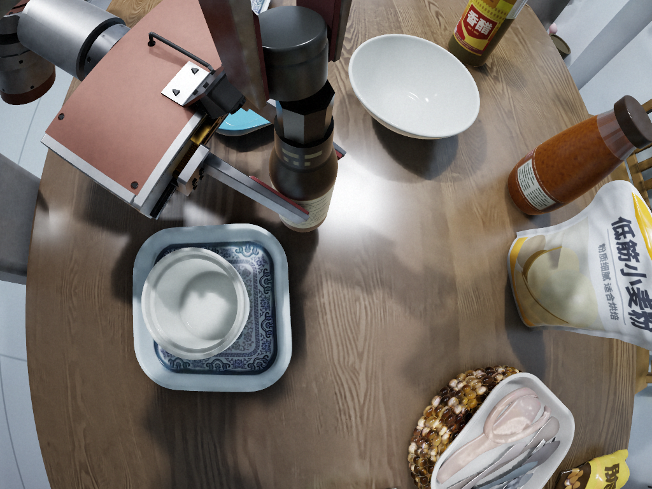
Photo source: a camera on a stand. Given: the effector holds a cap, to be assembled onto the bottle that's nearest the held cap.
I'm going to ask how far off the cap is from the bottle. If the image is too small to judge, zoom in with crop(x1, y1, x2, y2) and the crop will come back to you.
crop(200, 0, 370, 170)
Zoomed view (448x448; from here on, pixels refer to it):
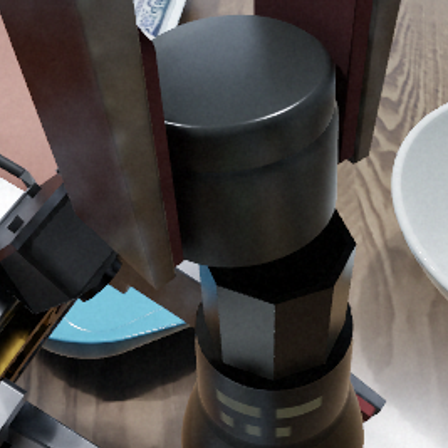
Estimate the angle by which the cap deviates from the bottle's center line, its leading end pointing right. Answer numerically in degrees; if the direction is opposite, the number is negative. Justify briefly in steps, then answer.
Leading end at (238, 196)
20 mm back along its center line: (228, 102)
If it were straight, that would be at (236, 106)
The difference has a component of 8.6 px left
At about 7.09 px/mm, that's 8.6 / 7.09 = 1.2 mm
Its upper end leans asin(1.2 / 20) = 3° that way, so its leading end points right
So: +3
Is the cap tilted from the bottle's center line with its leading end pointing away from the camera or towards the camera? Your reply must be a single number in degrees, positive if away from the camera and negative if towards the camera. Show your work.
Leading end at (238, 196)
20 mm back along its center line: (228, 102)
If it were straight, that would be at (236, 106)
The difference has a component of 4.5 px away from the camera
At about 4.36 px/mm, that's 4.5 / 4.36 = 1.0 mm
Its upper end leans asin(1.0 / 20) = 3° that way, so its leading end points towards the camera
So: -3
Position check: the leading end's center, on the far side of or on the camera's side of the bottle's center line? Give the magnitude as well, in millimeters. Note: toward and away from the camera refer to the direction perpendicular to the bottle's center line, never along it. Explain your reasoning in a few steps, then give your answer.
Leading end at (238, 196), bottle at (276, 241)
Gap along the axis ≈ 5.2 mm
Pushed straight on, it lands at (239, 217)
Its miss has a component of 25.3 px away from the camera
Scale that way ≈ 4.49 px/mm
Offset = 25.3 / 4.49 = 5.6 mm
So: Far side, 5.6 mm
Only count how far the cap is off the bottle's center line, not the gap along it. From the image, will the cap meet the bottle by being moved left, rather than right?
No
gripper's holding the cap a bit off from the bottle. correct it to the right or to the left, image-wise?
to the right
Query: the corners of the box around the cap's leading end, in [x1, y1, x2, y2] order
[142, 135, 336, 267]
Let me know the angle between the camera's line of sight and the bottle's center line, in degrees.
40°
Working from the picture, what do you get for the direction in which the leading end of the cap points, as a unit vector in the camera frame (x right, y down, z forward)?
[-0.01, 0.26, 0.97]
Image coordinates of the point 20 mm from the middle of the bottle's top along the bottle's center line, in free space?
(279, 156)
